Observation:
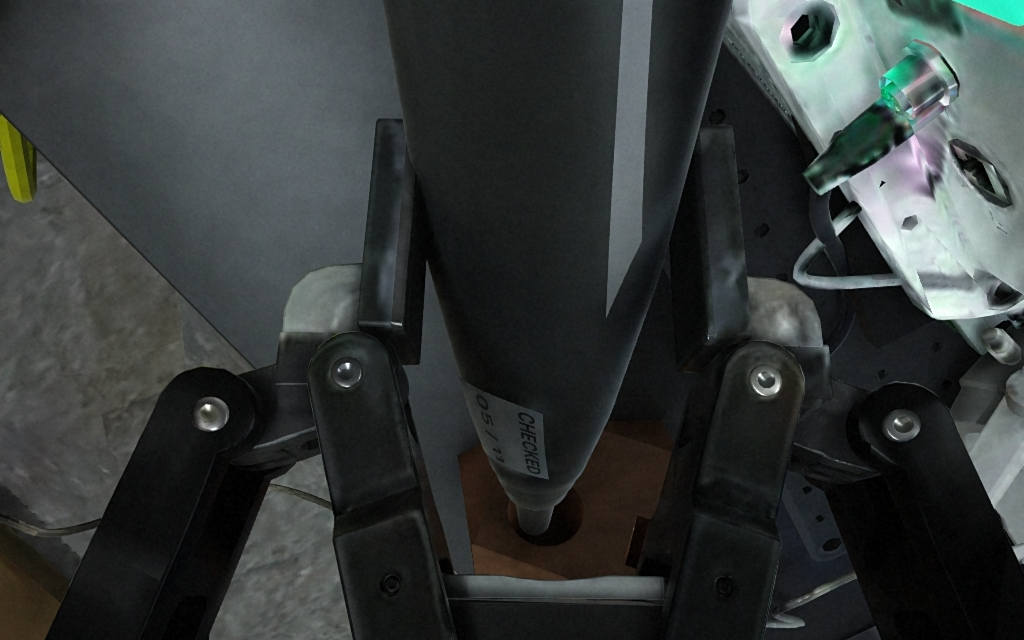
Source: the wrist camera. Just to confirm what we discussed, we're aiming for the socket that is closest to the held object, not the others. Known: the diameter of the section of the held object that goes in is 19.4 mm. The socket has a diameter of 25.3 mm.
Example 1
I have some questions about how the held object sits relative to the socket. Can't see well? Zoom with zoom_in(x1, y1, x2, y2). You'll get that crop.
zoom_in(440, 370, 700, 630)
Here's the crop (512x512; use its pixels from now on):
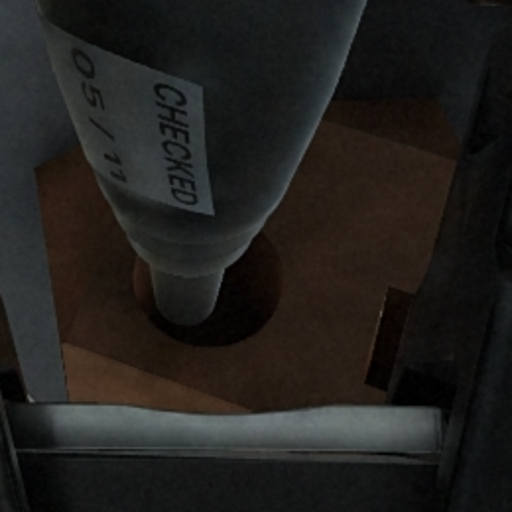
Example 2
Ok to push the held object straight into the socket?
No. Swing the held object's back end 3.0 degrees away from the viewer, pivoting on its leading end. Shift the held object 0.0037 m to the right and 0.0053 m away from the viewer. Then push it straight in.
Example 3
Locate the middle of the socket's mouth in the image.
(208, 276)
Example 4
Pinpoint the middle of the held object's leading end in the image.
(185, 296)
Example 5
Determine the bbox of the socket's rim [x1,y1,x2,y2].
[133, 209, 283, 347]
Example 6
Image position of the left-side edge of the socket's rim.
(133, 273)
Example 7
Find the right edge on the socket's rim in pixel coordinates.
(283, 278)
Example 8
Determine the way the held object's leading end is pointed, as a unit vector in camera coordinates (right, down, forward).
[0.01, 0.62, 0.79]
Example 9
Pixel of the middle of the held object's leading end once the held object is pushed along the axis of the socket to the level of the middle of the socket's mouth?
(185, 304)
